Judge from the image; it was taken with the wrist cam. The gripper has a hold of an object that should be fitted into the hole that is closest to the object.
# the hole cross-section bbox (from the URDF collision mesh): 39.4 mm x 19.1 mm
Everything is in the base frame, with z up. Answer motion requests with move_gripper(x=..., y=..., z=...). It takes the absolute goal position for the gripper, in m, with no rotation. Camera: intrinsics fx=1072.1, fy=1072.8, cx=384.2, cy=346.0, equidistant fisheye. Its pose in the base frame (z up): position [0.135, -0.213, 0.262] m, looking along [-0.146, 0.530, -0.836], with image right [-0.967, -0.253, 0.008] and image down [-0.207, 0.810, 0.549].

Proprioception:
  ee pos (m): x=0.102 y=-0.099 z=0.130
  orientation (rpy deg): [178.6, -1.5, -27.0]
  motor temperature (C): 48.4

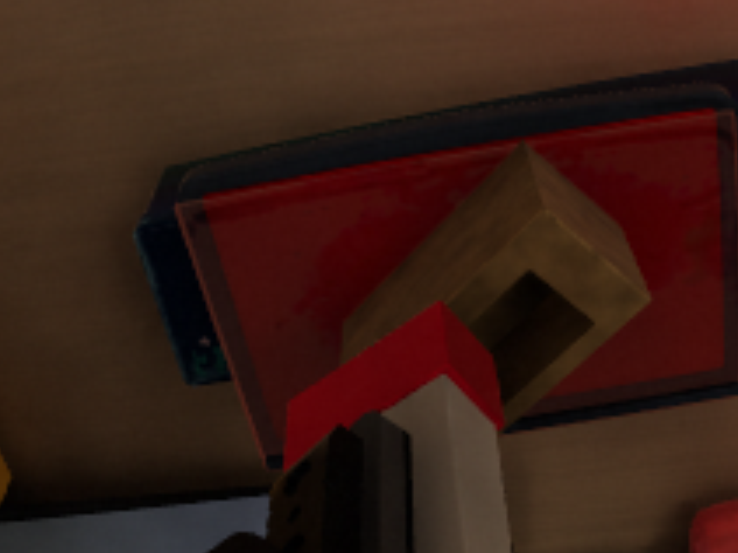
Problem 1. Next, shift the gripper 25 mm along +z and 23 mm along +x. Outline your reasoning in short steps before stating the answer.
Now at x=0.102 y=-0.099 z=0.130
Move by x=0.023 y=0.000 z=0.025
x: 0.102 + 0.023 = 0.125
y: -0.099 + 0.000 = -0.099
z: 0.130 + 0.025 = 0.155
So: move_gripper(x=0.125, y=-0.099, z=0.155)
